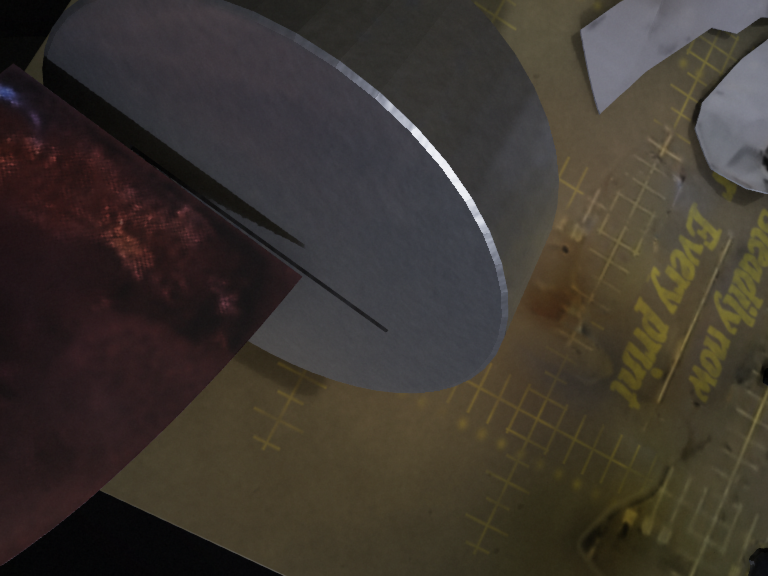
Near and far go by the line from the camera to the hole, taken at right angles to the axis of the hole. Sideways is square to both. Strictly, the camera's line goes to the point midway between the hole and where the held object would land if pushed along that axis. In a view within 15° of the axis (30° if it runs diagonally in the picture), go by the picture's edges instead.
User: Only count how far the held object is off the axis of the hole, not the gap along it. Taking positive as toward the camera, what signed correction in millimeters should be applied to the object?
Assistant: -6.9 mm
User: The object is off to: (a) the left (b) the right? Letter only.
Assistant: a
